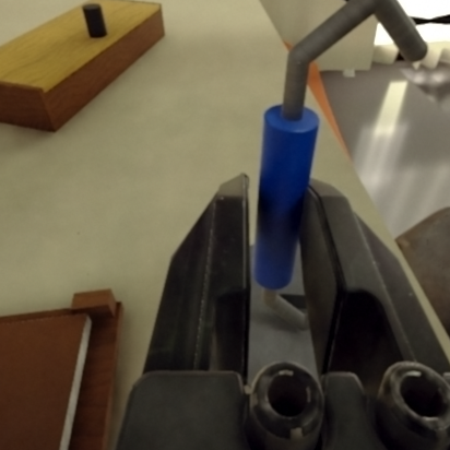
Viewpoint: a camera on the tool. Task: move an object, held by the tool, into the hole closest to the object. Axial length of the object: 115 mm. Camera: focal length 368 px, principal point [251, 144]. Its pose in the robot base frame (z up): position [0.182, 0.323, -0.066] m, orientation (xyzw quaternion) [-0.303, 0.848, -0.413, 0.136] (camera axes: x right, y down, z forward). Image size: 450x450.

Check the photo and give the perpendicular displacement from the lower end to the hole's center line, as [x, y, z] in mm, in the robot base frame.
[3.1, -9.8, 0.0]
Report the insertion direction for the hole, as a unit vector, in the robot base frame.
[0.00, 0.00, -1.00]
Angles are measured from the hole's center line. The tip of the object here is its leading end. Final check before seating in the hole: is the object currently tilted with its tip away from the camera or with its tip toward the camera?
It is tilted with its tip 5° toward the camera.
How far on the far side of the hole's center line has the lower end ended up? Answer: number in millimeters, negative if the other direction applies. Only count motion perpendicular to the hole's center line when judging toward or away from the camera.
-10
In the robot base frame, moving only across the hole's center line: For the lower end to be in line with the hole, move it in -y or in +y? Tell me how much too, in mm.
10 mm -y
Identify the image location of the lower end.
[302, 327]
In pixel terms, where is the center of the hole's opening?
[308, 305]
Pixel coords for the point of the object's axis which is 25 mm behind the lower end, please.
[312, 283]
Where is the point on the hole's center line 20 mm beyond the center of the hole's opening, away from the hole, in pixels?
[315, 276]
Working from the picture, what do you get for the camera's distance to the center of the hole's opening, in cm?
15.6 cm
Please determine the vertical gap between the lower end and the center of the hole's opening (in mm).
3
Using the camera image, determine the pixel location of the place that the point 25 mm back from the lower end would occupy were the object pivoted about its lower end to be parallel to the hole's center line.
[310, 289]
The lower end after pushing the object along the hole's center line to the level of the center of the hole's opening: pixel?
[301, 331]
